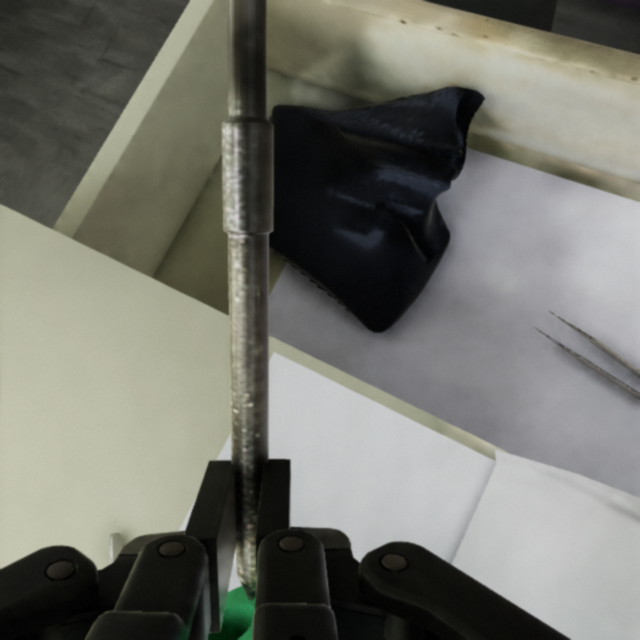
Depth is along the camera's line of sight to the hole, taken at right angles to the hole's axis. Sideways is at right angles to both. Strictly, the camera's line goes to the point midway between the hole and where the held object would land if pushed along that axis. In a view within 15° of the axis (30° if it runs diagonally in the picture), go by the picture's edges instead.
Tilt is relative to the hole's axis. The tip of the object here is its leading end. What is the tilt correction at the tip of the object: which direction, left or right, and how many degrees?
Right, 24°
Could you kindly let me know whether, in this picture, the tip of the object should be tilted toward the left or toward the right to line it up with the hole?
The tip should be tilted toward the right.
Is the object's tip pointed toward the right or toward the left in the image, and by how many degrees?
Toward the left, 24°
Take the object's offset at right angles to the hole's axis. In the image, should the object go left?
Yes
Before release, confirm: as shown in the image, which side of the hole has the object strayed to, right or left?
Right
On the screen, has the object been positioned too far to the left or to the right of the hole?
It has been positioned too far to the right.
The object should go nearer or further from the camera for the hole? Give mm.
Nearer, 2.2 mm.
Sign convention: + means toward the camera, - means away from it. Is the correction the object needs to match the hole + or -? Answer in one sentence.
The correction is +.
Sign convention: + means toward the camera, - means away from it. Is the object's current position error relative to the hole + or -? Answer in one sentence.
The error is -.
